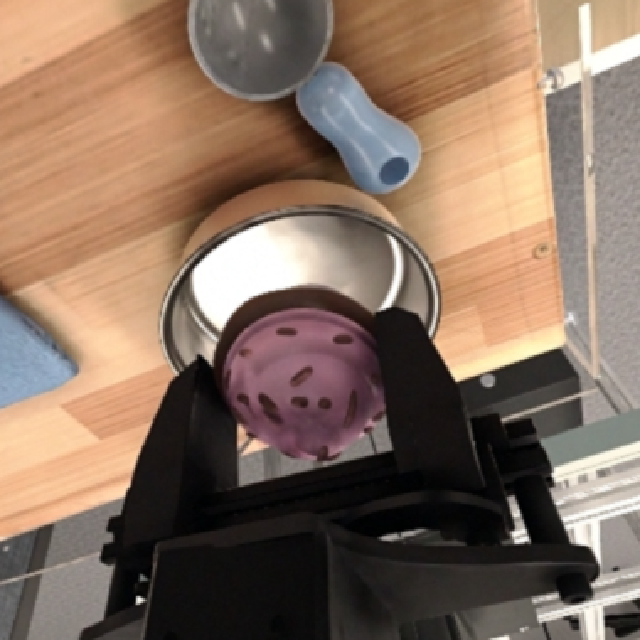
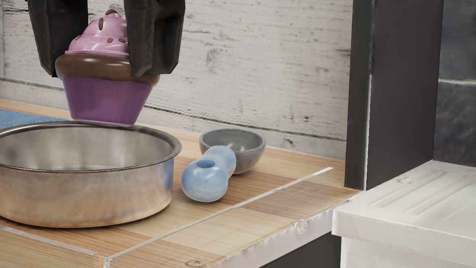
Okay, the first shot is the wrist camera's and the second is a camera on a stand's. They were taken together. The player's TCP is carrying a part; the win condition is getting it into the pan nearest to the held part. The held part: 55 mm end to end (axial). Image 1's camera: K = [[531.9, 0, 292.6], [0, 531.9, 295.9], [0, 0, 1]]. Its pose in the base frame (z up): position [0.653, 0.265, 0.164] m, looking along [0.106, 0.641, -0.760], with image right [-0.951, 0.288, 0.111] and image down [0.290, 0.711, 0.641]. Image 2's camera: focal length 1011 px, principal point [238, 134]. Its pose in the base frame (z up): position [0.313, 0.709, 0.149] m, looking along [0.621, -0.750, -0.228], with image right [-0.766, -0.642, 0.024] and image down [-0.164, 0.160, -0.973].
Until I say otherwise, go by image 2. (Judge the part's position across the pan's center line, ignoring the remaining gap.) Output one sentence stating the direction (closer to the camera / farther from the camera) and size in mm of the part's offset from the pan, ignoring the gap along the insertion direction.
The part is 4.6 mm farther from the camera.
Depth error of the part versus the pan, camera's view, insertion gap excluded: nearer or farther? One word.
farther
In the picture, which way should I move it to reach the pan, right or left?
left
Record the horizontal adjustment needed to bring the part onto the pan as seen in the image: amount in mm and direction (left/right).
10.9 mm left
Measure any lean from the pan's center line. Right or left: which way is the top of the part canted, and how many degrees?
Right, 7 degrees
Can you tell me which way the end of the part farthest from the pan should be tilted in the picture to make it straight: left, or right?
Left
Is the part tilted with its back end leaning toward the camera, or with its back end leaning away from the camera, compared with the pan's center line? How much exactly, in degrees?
Away, 16 degrees
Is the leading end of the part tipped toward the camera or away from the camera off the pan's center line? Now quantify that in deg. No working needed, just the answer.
Toward, 16 degrees
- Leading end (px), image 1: [311, 324]
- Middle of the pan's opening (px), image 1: [305, 329]
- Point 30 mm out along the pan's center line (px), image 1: [318, 396]
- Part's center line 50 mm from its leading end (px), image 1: [300, 429]
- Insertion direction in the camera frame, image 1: [-0.11, -0.64, 0.76]
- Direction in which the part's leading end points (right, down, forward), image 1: [0.09, -0.45, 0.89]
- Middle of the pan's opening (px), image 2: [80, 145]
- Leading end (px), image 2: [102, 123]
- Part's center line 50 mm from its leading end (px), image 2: [114, 21]
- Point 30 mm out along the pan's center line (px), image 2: [79, 84]
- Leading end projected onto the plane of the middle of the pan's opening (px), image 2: [102, 143]
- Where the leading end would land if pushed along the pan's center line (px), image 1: [307, 303]
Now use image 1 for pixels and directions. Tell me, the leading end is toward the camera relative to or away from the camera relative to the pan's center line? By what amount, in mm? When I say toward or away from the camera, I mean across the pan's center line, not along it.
Toward, 11.6 mm
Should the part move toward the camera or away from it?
away
